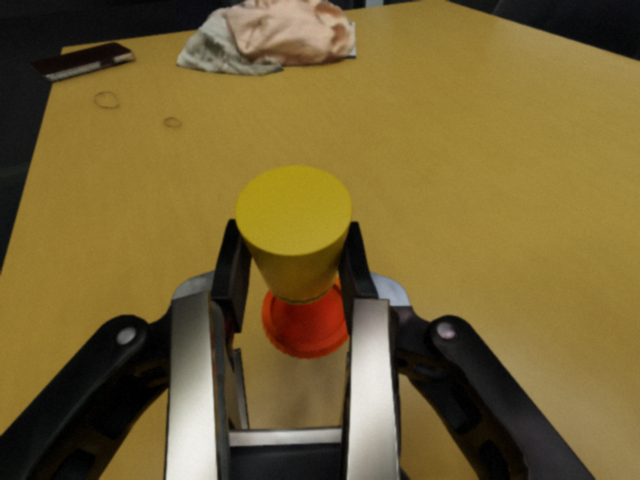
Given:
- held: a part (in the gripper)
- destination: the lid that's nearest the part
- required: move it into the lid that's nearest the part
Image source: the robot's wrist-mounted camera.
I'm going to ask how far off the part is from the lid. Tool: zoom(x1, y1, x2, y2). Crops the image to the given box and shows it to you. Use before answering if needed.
zoom(180, 150, 420, 390)
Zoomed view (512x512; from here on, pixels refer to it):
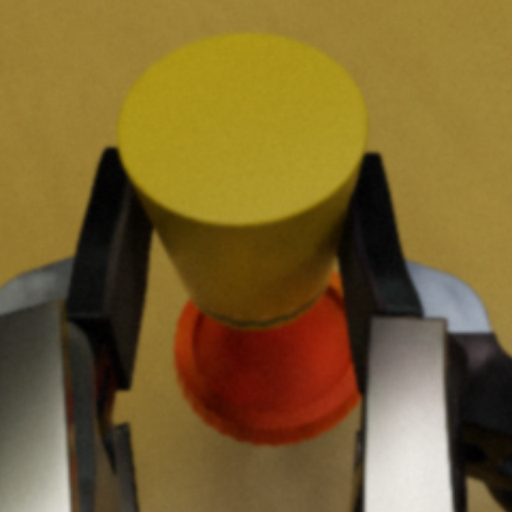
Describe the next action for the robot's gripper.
Swing the part's top 7.5° away from the camera, pivoting on its leading end. Move the part 2.5 mm right and 7.1 mm toward the camera. Then slide it straight in.
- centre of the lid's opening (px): [273, 332]
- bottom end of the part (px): [256, 260]
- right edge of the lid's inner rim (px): [354, 325]
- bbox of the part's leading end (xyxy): [180, 197, 333, 332]
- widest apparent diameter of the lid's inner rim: 160 px
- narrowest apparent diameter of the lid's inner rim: 140 px
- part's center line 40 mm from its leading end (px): [246, 151]
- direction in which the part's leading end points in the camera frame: [0.00, 0.57, 0.82]
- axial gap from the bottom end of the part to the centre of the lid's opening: 20.3 mm
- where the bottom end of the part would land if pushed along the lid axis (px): [261, 308]
